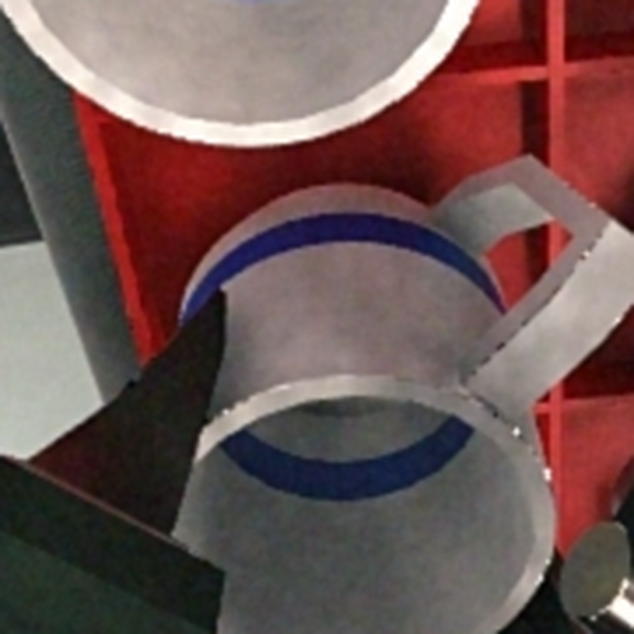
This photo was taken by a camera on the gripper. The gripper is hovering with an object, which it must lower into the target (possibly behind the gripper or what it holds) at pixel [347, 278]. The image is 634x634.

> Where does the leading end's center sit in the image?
[344, 300]
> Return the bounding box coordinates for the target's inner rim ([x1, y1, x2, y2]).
[96, 78, 549, 448]
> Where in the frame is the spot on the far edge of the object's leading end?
[350, 408]
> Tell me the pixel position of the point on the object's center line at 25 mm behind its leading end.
[346, 388]
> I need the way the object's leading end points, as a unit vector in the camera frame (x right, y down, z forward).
[-0.10, -0.43, 0.90]
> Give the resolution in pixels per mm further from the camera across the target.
4.3
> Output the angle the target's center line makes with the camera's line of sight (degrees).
38.0°
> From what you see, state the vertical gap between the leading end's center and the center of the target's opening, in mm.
5.4 mm
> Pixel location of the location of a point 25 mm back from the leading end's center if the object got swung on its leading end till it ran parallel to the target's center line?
[349, 399]
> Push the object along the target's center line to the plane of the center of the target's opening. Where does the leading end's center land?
[343, 282]
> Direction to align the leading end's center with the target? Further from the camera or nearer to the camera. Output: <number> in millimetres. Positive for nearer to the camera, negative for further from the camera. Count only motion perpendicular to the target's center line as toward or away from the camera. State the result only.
0.8
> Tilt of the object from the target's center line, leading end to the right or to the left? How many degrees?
Right, 0.6°
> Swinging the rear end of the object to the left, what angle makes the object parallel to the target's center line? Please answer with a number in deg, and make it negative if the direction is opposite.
-0.6
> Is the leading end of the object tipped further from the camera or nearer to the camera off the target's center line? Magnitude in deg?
Further, 5.1°
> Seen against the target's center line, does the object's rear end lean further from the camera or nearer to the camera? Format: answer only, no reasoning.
Nearer
